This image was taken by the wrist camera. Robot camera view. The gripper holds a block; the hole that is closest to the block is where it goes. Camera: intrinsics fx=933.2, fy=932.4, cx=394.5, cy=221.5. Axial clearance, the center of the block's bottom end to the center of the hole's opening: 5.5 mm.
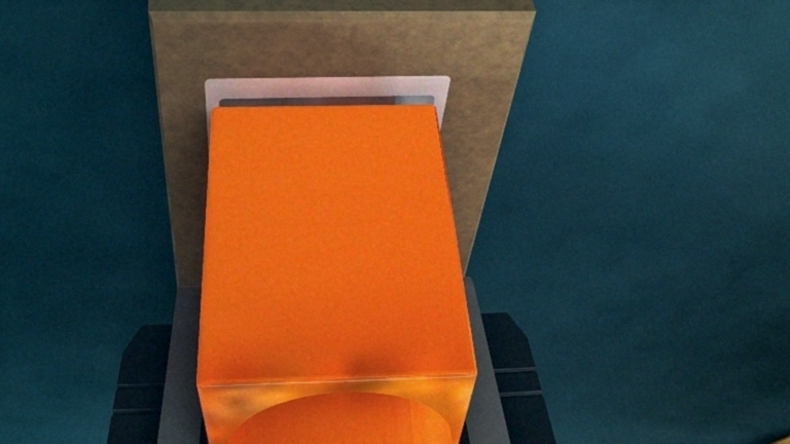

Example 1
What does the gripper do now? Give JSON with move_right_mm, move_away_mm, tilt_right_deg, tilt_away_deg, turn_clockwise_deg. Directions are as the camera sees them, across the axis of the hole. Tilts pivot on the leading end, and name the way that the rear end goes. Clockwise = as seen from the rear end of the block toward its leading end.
{"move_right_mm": -0.8, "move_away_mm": 5.4, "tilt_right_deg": 4, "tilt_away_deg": -2, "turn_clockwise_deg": 3}
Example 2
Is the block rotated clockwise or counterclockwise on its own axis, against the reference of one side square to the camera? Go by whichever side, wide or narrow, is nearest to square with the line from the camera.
clockwise
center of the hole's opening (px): (318, 240)
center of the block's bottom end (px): (323, 244)
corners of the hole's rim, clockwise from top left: (218, 98), (435, 95), (389, 340), (228, 351)
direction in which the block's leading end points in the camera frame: [-0.08, -0.78, 0.62]
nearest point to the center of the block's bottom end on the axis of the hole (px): (321, 266)
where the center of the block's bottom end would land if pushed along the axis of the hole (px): (320, 218)
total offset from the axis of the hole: 5.4 mm
